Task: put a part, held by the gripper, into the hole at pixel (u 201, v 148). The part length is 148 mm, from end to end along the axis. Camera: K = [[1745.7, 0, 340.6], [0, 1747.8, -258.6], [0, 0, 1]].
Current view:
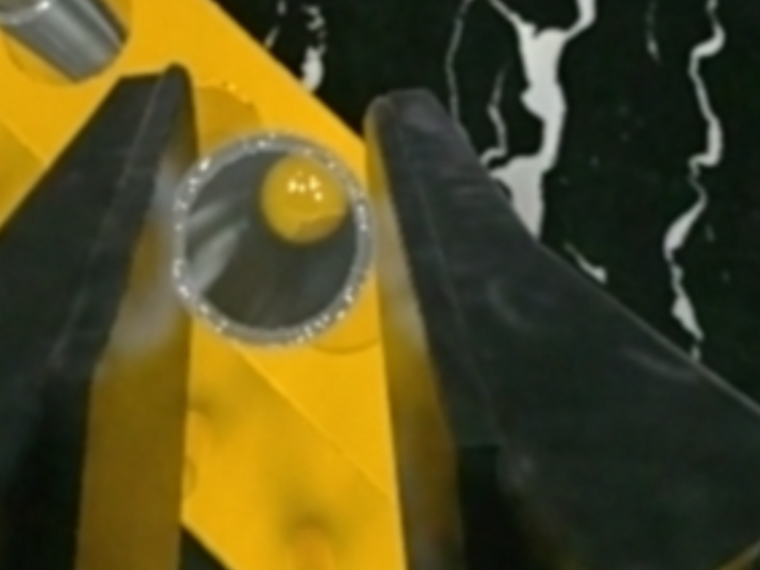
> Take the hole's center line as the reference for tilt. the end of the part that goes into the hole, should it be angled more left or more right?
left
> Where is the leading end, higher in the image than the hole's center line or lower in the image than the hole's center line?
Lower
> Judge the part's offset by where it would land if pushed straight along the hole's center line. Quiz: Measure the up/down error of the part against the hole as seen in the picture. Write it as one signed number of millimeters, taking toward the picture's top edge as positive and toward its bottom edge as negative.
-8 mm
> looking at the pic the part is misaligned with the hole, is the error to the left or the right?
to the right
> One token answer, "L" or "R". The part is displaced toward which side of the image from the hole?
R
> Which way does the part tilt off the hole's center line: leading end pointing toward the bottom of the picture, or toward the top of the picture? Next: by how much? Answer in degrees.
Up, 2.2 deg
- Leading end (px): (305, 196)
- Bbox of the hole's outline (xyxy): [135, 81, 267, 216]
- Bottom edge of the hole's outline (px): (199, 216)
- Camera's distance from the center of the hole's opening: 30.3 cm
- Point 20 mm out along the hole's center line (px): (195, 142)
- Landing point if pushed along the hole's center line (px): (303, 199)
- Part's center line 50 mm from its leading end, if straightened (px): (311, 189)
